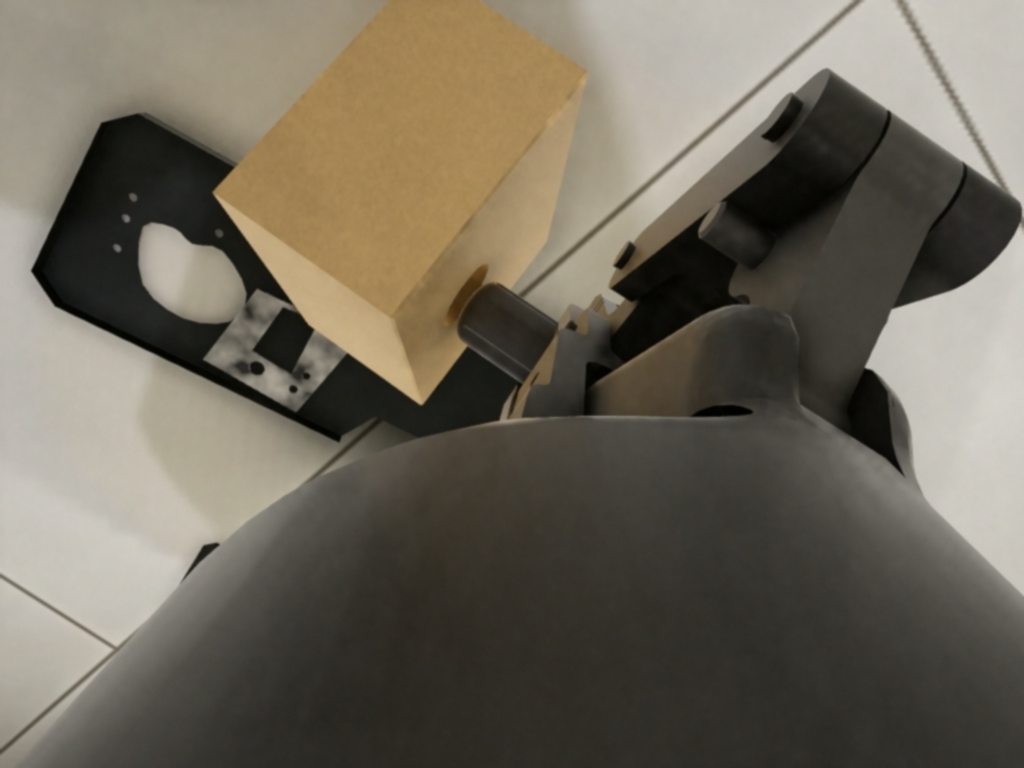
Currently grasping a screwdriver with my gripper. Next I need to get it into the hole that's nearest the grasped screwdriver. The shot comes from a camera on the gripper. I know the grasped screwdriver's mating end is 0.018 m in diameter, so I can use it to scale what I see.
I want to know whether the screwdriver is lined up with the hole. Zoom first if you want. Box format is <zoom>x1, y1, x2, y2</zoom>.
<zoom>400, 230, 580, 410</zoom>
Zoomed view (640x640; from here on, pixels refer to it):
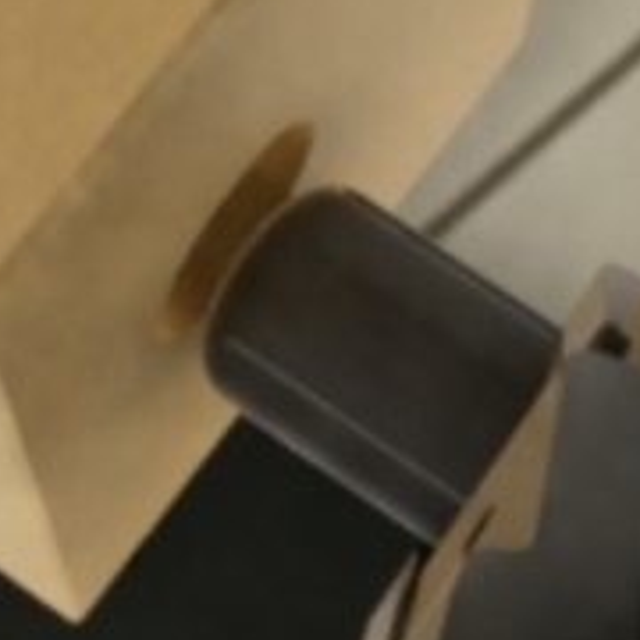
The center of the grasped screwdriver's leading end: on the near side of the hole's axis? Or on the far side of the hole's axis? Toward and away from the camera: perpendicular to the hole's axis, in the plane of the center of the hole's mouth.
Far side
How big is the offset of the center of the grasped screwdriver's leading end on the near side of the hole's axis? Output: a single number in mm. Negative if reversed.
-4.8
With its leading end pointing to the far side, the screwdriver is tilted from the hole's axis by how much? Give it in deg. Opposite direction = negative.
1
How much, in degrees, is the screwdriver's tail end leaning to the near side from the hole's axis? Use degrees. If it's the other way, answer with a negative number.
1
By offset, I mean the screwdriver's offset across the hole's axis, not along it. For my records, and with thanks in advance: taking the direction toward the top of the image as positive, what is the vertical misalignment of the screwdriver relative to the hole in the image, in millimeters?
-1.6 mm
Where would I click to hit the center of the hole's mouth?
(236, 232)
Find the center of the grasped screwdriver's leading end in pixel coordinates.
(250, 268)
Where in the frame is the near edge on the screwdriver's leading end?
(229, 254)
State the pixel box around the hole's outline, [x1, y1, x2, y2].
[156, 121, 314, 340]
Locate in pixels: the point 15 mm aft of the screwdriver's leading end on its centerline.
(419, 383)
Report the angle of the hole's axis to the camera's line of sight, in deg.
78
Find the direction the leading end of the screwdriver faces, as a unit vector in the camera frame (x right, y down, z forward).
[-0.82, -0.57, 0.11]
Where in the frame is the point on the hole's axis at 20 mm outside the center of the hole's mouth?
(467, 392)
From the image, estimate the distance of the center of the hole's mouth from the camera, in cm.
17.8 cm
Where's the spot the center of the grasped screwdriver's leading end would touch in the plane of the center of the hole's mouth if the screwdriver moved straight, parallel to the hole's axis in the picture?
(235, 258)
